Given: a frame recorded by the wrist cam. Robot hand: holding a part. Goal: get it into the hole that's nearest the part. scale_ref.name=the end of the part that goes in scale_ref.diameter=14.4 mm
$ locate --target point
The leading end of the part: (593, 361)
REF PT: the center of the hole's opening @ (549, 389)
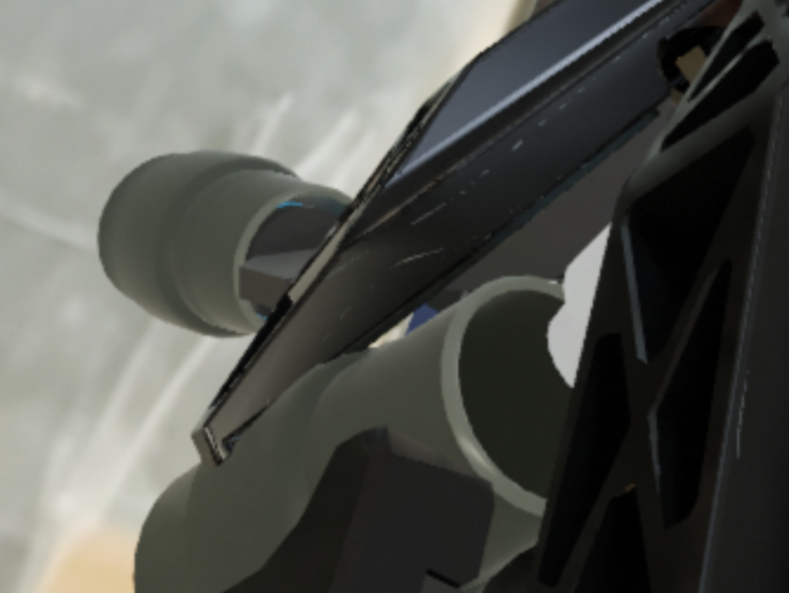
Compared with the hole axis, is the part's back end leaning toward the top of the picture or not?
Yes
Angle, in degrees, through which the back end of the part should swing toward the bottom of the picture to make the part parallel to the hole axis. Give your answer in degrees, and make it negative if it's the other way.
11
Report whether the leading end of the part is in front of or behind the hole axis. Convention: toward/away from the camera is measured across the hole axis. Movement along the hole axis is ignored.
Behind
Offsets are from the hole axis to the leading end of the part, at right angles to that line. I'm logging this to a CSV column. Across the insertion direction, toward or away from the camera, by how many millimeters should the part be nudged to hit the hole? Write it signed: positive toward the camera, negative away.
1.7
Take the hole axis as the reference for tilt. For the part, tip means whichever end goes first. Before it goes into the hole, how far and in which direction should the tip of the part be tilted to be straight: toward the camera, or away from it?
12° away from the camera
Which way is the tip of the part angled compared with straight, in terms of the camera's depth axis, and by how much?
Toward the camera, 12°
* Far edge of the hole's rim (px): (616, 347)
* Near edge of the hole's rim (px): (476, 435)
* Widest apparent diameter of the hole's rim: 222 px
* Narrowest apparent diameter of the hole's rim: 164 px
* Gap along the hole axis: 4.4 mm
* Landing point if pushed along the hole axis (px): (562, 380)
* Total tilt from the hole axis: 16 degrees
